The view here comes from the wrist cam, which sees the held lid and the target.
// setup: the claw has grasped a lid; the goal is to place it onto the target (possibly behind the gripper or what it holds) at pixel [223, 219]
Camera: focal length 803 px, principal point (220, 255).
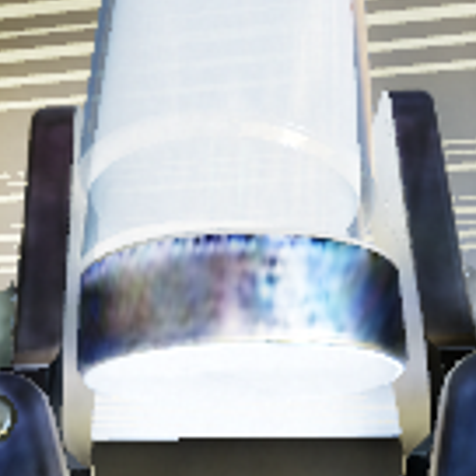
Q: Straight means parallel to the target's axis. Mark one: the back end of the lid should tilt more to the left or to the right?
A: left
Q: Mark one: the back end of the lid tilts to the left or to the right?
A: right
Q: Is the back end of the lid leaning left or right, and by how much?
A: Right, 4°
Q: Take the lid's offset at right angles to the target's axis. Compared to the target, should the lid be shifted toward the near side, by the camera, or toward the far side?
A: Toward the near side, 2.7 mm.
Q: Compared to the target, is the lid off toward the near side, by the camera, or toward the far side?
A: Toward the far side, 2.7 mm.
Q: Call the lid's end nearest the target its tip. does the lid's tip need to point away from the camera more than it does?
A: yes
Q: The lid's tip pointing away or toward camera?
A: toward
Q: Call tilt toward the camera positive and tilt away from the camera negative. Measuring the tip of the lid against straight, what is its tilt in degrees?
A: +10°
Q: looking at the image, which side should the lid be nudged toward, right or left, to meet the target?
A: left
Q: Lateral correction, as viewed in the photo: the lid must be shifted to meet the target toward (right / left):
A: Left
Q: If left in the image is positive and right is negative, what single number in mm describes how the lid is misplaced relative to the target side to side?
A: -2.5 mm
